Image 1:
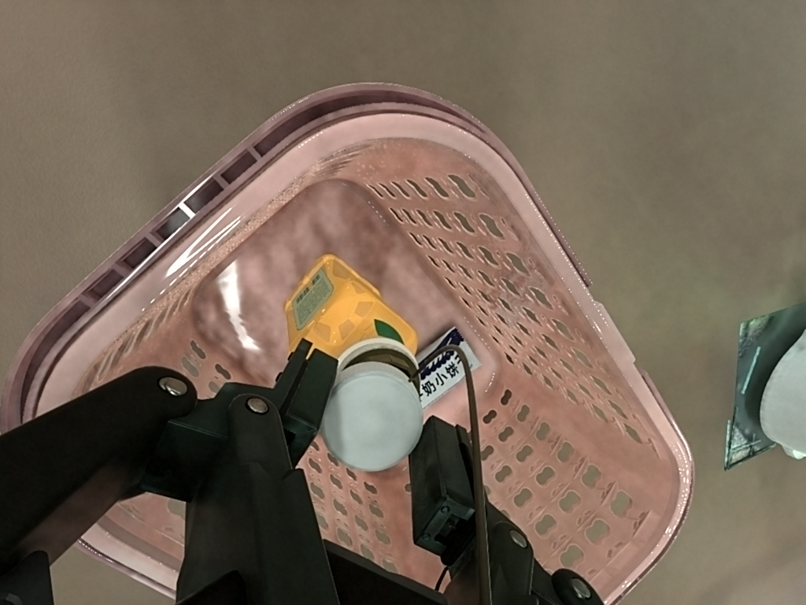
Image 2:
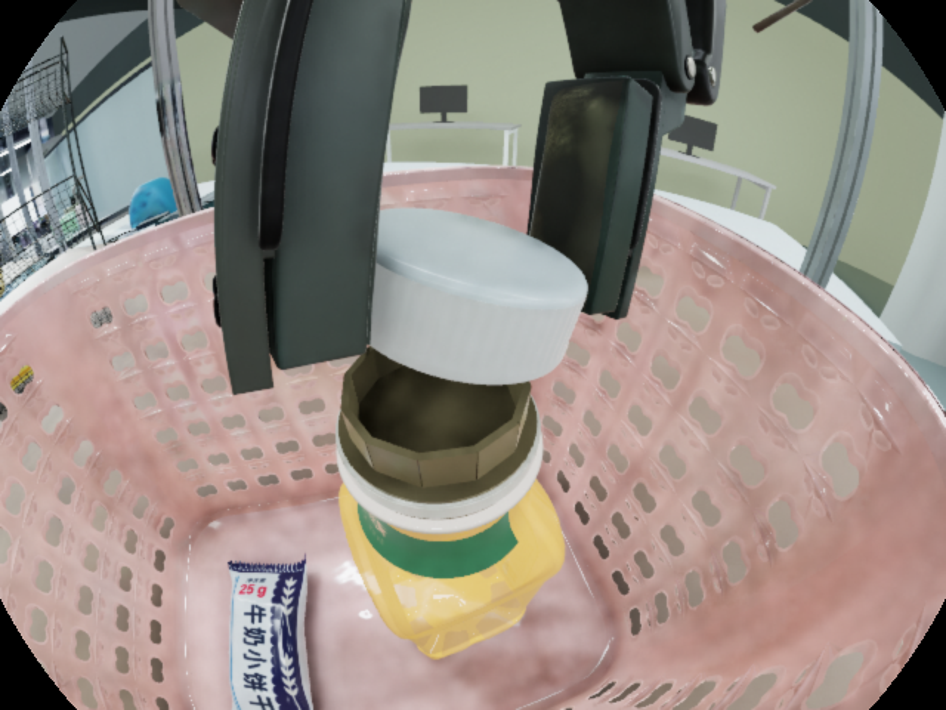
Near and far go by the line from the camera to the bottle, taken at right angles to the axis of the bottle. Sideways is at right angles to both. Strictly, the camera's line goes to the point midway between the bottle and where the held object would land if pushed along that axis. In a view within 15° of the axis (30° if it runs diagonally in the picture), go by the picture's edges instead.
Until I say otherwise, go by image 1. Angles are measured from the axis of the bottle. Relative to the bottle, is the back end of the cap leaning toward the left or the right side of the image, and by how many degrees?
Toward the left side, 5 degrees
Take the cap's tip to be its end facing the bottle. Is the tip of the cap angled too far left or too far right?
Too far right
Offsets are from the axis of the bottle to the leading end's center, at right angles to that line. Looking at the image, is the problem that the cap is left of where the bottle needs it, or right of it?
It's left of it.
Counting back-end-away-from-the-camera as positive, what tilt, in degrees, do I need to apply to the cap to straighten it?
14 degrees
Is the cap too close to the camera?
Yes.
